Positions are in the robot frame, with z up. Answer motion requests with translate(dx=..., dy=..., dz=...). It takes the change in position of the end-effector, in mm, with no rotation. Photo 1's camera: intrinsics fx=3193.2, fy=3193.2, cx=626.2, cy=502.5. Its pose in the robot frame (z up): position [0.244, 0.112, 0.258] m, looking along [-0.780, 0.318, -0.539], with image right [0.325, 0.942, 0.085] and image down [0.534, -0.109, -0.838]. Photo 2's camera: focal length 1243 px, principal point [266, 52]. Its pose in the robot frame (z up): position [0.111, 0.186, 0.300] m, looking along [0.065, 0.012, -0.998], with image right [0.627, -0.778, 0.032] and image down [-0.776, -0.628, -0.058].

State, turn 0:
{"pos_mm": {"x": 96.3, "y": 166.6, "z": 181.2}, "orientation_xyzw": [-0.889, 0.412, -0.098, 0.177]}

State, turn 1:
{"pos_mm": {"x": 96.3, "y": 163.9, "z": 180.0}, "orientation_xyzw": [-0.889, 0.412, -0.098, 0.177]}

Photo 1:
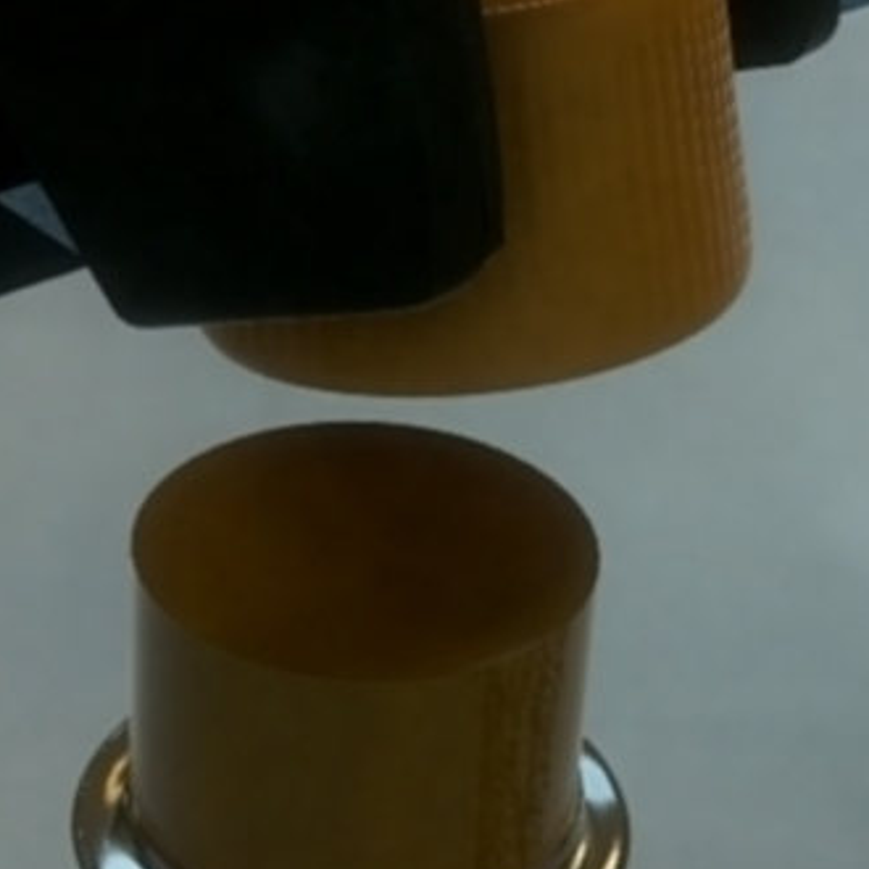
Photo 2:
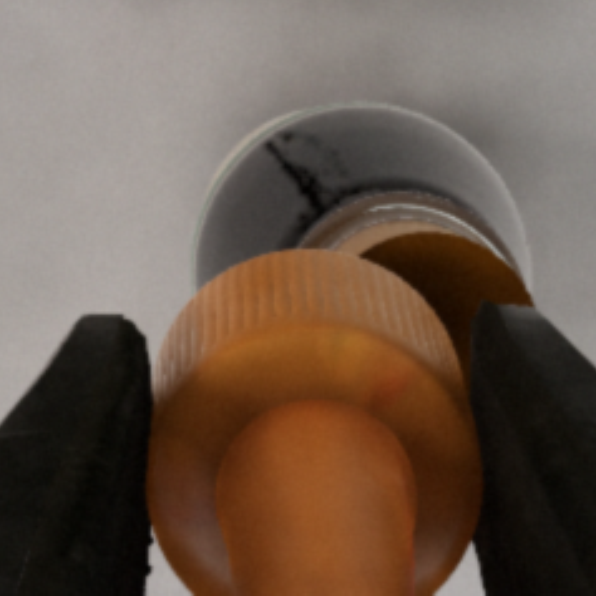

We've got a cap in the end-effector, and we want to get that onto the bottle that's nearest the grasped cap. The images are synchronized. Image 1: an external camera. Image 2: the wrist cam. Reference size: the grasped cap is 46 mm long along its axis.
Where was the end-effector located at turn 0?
{"x": 96.3, "y": 166.6, "z": 181.2}
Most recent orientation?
[-0.889, 0.412, -0.098, 0.177]
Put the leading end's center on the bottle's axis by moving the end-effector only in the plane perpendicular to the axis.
translate(dx=11.3, dy=-8.9, dz=0.0)
